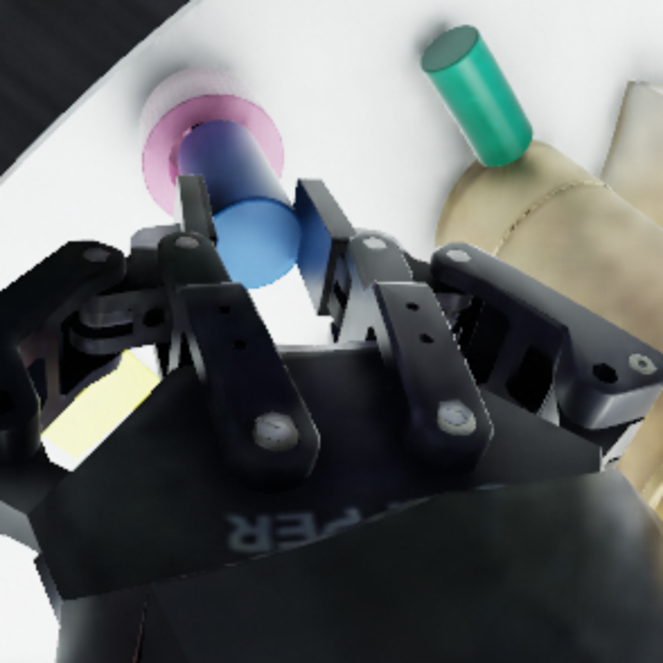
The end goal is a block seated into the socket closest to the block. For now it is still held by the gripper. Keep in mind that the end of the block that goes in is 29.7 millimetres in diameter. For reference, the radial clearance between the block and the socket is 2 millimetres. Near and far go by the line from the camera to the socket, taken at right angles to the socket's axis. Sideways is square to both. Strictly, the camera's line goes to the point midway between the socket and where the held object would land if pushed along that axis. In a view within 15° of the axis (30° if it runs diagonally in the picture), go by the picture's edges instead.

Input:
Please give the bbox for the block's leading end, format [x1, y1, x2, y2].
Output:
[177, 118, 258, 193]

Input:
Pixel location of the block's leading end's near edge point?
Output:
(205, 120)

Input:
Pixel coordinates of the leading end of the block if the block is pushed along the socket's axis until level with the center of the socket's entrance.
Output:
(216, 154)

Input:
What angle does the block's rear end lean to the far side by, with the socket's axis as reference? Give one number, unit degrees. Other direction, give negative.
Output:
1

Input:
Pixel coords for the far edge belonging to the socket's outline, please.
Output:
(228, 203)

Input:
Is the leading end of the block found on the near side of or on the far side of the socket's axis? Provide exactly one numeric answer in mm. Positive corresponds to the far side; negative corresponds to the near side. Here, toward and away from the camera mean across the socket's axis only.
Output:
-3.5

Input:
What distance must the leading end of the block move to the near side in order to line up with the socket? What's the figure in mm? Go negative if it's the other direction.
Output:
-3.5

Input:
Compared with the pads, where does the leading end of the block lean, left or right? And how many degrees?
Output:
3 degrees left

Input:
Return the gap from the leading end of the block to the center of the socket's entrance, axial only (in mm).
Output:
3.1

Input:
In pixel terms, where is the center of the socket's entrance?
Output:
(214, 164)

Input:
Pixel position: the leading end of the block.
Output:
(218, 157)
